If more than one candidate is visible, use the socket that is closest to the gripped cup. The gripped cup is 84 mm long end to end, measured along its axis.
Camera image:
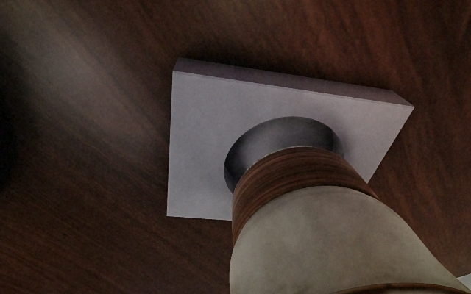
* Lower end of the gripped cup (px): [293, 196]
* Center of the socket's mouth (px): [283, 169]
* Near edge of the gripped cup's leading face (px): [277, 148]
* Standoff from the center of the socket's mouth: 17.3 mm
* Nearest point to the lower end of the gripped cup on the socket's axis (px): [290, 189]
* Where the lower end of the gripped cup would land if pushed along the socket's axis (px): [286, 176]
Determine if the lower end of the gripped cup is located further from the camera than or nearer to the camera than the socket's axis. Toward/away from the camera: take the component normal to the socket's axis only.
Further
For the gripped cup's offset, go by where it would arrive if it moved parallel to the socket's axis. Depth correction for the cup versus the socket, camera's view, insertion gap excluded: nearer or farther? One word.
nearer
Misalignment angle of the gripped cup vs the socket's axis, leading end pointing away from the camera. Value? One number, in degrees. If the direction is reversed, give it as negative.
8
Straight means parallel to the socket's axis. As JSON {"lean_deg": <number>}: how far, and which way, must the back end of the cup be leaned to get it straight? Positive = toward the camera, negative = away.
{"lean_deg": -8}
